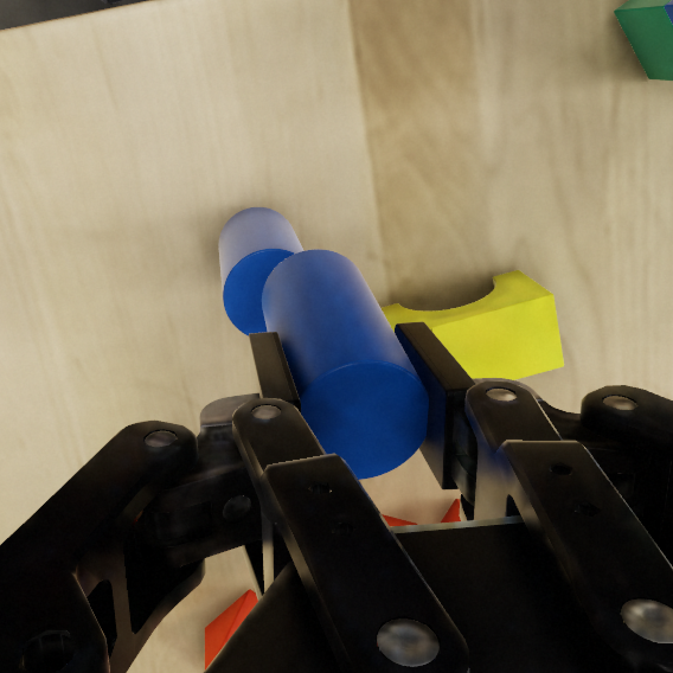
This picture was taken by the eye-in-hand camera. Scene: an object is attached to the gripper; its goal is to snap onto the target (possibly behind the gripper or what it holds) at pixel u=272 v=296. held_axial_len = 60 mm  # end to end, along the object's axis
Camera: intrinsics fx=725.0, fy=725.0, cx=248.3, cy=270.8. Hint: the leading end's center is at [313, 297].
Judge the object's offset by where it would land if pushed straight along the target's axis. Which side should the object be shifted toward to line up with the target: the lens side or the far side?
the far side

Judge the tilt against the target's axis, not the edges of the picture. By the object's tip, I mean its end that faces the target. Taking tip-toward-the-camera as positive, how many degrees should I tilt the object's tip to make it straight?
-7 degrees

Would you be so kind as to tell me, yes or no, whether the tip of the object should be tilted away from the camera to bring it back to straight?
Yes
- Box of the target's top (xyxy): [222, 249, 321, 341]
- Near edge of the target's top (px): [255, 251]
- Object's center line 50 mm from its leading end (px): [351, 397]
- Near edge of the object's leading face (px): [297, 251]
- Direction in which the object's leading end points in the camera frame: [-0.08, -0.40, 0.91]
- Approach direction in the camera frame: [-0.06, -0.29, 0.95]
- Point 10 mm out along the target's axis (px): [275, 307]
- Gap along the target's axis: 15 mm
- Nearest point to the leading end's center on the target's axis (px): [276, 313]
